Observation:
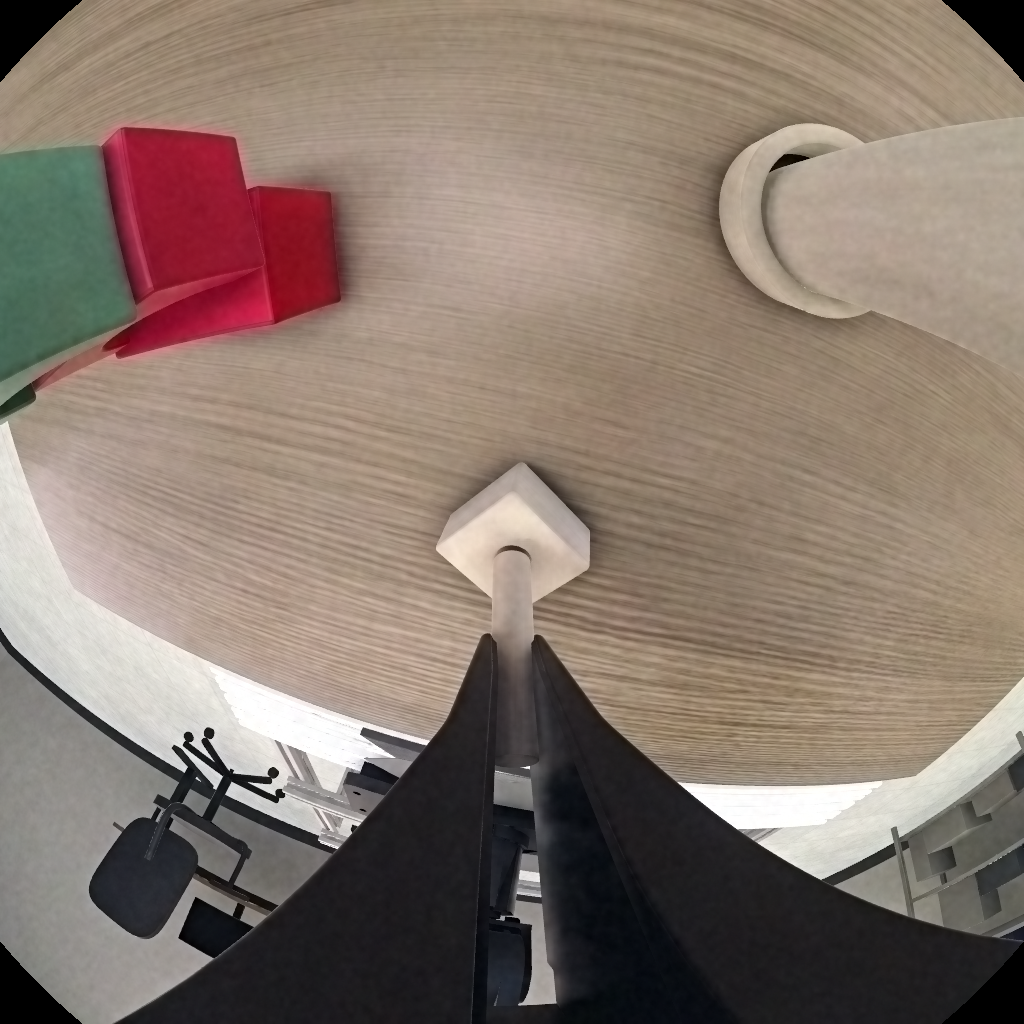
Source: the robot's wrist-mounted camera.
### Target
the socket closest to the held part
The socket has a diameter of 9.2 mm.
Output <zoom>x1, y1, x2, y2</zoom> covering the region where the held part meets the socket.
<zoom>390, 490, 590, 690</zoom>
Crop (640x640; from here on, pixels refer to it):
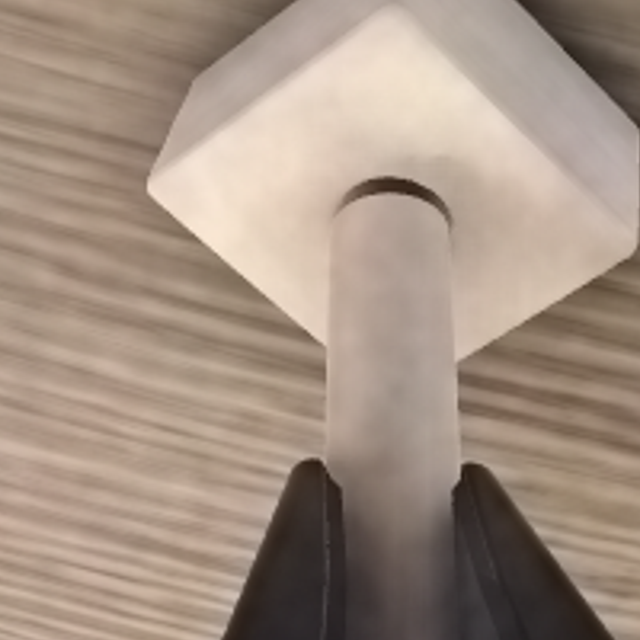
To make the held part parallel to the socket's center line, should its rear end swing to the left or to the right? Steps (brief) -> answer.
Leading end at (389, 230)
30 mm back along its center line: (394, 588)
If it were straight, that would be at (315, 538)
The difference has a component of 90.4 px to the right
At about 16.25 px/mm, that's 90.4 / 16.25 = 5.6 mm
Its rear end leans asin(5.6 / 30) = 11° that way, so its leading end points to the left
So: Left
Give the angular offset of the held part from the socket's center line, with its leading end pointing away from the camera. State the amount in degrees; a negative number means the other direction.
-8
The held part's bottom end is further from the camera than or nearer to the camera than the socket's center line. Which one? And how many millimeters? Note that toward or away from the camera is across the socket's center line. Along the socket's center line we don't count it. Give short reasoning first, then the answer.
Leading end at (389, 230), socket at (393, 228)
Gap along the axis ≈ 5.6 mm
Pushed straight in, it lands at (399, 186)
Its miss has a component of 42.8 px nearer to the camera
Scale that way ≈ 9.79 px/mm
Offset = 42.8 / 9.79 = 4.4 mm
So: Nearer, 4.4 mm
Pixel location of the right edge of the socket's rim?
(452, 242)
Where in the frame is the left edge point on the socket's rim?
(335, 214)
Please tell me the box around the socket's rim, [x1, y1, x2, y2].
[336, 180, 452, 273]
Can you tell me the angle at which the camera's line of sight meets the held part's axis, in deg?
49 degrees
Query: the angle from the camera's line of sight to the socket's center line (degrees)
40 degrees
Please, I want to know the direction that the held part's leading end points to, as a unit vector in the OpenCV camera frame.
[-0.01, -0.68, 0.73]
